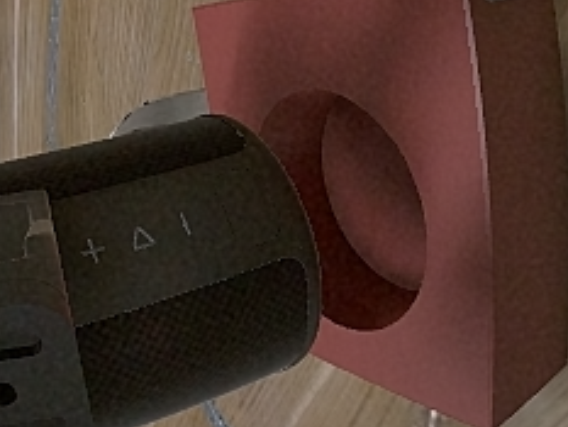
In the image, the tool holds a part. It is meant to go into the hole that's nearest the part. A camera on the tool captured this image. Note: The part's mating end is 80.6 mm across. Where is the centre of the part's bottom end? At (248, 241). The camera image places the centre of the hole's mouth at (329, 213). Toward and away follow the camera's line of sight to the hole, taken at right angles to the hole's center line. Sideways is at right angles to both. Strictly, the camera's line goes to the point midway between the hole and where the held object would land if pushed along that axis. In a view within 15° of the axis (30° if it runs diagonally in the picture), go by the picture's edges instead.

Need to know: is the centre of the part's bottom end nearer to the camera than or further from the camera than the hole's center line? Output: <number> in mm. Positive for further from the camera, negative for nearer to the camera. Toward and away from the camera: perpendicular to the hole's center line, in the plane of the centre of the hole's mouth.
-2
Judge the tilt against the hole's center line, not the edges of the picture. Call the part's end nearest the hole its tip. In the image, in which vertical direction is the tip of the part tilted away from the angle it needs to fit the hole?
Down
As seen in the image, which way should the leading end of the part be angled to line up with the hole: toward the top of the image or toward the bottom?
top
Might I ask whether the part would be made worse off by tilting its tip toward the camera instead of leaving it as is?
Yes
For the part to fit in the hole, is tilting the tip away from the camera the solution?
Yes
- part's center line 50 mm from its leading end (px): (91, 290)
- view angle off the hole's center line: 53 degrees
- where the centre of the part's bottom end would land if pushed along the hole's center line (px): (331, 208)
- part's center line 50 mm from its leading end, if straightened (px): (96, 294)
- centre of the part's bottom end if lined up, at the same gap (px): (247, 246)
